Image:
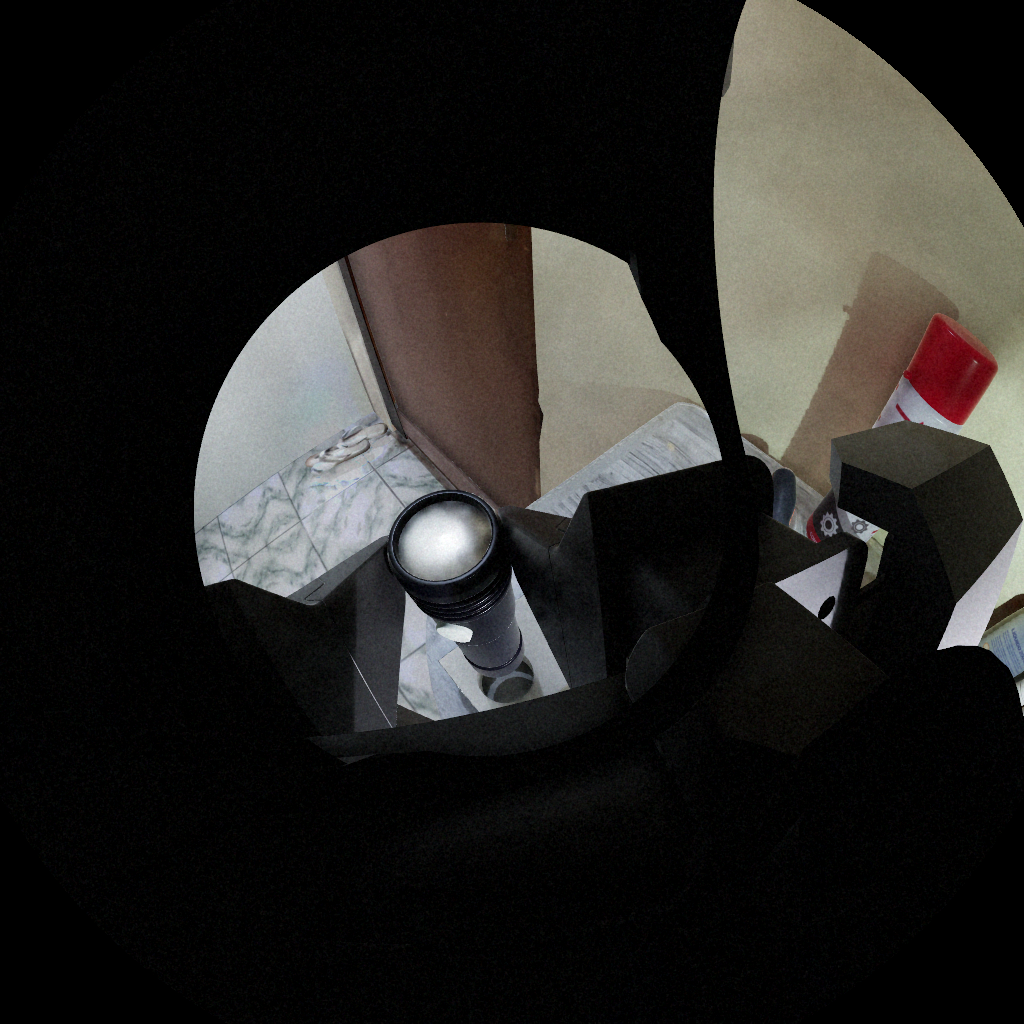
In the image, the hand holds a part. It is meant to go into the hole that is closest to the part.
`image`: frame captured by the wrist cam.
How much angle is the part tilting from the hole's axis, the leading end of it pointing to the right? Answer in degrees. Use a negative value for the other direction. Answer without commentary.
+1
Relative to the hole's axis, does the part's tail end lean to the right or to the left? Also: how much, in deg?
1° left
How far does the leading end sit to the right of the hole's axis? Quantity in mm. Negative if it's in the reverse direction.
-2.5
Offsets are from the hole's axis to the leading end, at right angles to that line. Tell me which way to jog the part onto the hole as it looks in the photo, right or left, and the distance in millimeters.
Right, 2.5 millimeters
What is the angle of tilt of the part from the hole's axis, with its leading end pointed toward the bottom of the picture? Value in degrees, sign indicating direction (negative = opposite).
0
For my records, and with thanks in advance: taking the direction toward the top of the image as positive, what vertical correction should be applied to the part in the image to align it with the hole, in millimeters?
-8.1 mm
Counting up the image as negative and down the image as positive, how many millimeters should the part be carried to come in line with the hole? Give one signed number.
+8.1 mm
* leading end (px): (495, 650)
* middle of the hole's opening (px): (505, 675)
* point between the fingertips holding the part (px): (444, 540)
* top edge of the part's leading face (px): (496, 623)
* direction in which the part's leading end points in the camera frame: [0.09, 0.58, 0.81]
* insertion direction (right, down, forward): [0.08, 0.58, 0.81]
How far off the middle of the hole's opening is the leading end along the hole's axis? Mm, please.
Unclear when looking along the axis: roughly 12 to 34 mm. A side view would settle it.
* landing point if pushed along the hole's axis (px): (500, 660)
